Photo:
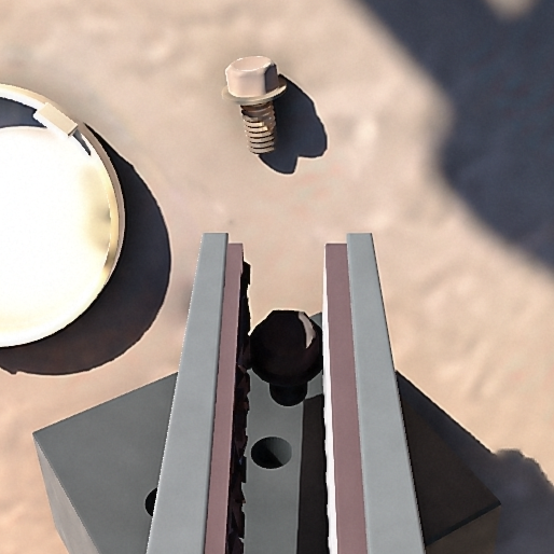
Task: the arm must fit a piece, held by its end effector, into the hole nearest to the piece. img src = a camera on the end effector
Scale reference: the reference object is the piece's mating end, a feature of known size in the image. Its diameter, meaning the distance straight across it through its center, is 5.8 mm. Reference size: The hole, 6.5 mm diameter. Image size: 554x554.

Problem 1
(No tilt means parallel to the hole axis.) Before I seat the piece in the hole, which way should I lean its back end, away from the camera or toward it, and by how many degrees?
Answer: Away from the camera, by 19 degrees.

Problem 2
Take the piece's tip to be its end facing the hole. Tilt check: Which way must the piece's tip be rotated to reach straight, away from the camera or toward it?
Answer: The tip must be rotated 19° toward the camera.

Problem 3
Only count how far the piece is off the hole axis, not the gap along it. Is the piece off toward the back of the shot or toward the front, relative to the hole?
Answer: Toward the back

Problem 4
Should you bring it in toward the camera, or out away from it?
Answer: In toward the camera

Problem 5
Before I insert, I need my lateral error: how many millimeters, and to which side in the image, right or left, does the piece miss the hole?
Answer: 3 mm, right
